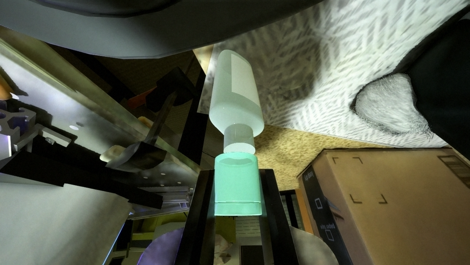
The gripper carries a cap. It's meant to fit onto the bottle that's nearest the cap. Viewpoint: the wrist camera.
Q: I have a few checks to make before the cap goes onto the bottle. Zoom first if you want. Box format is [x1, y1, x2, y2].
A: [180, 140, 280, 240]
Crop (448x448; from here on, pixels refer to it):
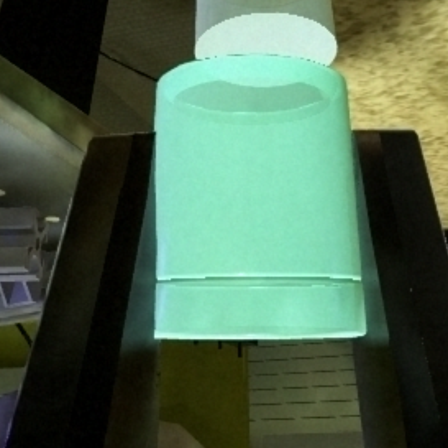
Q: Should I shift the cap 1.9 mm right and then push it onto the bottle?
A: Not yet. Swing the cap's back end 9.6° to the near side, pivoting on its leading end. Then make that move, and push it straight on.
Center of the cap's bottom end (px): (251, 86)
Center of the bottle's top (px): (265, 53)
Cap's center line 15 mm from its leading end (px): (253, 222)
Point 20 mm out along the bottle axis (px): (273, 221)
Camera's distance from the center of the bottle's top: 7.6 cm
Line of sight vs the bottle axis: 59.2°
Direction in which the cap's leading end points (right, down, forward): [-0.01, -0.87, 0.49]
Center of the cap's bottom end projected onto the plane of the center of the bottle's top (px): (250, 55)
